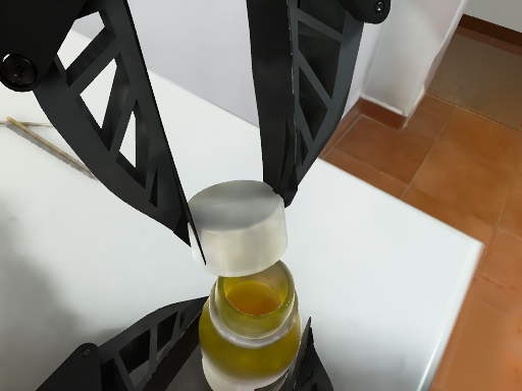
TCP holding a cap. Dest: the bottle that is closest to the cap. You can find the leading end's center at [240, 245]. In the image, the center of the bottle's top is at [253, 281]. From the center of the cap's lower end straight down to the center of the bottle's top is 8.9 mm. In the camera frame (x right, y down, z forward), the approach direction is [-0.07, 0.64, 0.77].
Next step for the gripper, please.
Tilt the cap's rear end 11° right and 20° closer to the camera, pivoting on its leading end. Move the cap 6 mm right and 8 mm closer to the camera. Then guide it straight on.
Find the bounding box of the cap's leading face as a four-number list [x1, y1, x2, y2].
[192, 218, 287, 277]
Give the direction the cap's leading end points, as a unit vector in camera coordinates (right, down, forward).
[0.11, 0.86, 0.50]
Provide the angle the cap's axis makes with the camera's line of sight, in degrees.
53°
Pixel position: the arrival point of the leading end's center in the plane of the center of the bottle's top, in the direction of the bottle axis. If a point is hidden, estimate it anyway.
[239, 258]
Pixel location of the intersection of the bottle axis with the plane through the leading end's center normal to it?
[255, 268]
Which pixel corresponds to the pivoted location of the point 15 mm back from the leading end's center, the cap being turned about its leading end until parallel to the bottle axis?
[241, 217]
